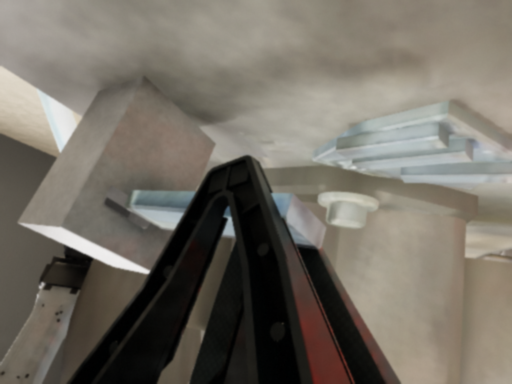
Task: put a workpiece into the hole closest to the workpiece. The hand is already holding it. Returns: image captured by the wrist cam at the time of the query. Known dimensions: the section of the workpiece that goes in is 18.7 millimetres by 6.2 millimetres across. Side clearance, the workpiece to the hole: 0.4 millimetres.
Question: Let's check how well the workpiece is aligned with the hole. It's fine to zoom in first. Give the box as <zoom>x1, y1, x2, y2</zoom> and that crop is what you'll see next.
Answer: <zoom>90, 160, 210, 280</zoom>
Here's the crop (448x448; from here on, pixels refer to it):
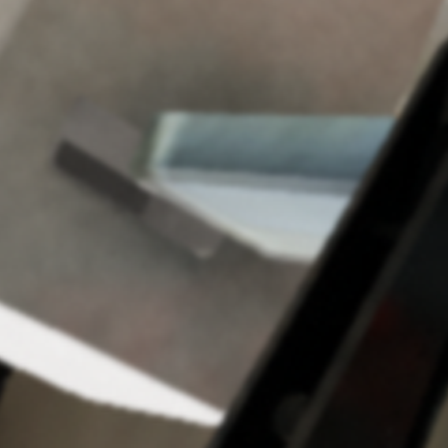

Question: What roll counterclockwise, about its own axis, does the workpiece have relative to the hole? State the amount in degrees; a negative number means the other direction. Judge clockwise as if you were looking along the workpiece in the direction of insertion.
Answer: 2

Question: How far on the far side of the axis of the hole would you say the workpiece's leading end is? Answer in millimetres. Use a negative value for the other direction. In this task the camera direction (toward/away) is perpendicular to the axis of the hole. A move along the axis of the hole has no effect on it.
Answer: 5

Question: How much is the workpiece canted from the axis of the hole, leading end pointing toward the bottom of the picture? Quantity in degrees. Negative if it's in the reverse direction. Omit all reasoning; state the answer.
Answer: -2

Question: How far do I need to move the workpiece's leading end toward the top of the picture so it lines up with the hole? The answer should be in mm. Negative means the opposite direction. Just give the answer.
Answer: 1
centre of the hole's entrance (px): (147, 181)
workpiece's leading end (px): (217, 190)
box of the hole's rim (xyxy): [41, 93, 241, 262]
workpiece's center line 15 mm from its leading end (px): (324, 199)
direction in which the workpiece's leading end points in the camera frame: [-0.79, -0.02, 0.62]
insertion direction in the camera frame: [-0.78, 0.01, 0.62]

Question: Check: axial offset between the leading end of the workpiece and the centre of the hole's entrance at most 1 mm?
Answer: no
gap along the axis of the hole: 4 mm
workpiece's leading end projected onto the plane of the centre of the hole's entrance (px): (192, 189)
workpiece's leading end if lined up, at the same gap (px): (172, 182)
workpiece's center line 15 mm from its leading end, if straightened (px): (323, 194)
